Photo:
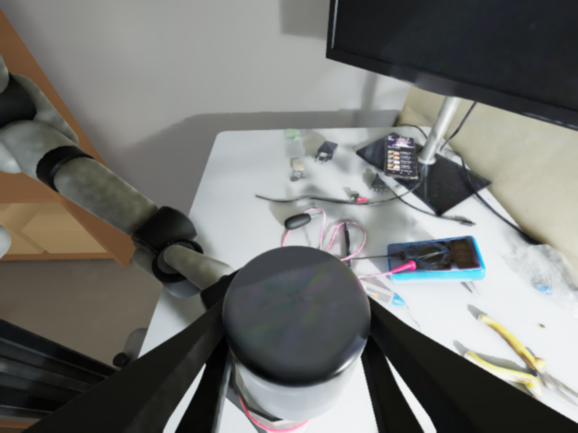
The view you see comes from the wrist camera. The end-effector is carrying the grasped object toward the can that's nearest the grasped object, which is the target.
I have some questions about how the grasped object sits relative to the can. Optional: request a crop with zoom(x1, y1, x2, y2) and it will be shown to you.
zoom(190, 190, 430, 430)
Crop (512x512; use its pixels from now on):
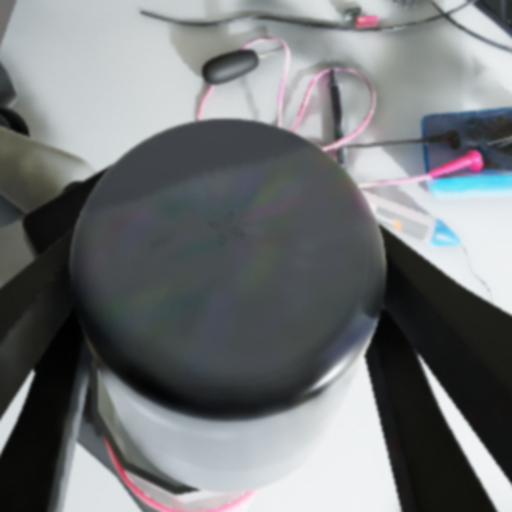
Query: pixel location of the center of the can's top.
(191, 362)
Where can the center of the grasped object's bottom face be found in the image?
(226, 343)
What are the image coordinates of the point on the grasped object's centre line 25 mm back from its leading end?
(226, 295)
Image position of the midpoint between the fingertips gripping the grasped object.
(225, 238)
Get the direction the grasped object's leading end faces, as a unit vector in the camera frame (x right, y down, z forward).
[0.02, 0.74, 0.67]
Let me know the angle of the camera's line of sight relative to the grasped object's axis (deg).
19
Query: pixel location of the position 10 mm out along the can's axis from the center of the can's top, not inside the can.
(189, 351)
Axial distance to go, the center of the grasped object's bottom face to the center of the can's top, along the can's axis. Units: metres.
Hard to tell from nearly end-on: probably 0.0000 to 0.0100 m. A look from the side would help.
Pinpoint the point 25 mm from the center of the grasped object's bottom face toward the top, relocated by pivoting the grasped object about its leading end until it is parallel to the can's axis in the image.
(226, 307)
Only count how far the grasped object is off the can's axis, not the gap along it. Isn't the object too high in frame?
Yes
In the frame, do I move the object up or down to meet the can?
down
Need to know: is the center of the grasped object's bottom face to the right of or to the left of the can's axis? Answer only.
Right
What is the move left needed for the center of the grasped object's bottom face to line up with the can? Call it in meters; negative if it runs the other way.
0.0082
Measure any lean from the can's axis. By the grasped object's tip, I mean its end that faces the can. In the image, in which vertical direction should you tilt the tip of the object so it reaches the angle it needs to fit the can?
Up
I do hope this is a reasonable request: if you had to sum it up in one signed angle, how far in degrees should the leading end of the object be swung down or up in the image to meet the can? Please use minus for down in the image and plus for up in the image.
+5°
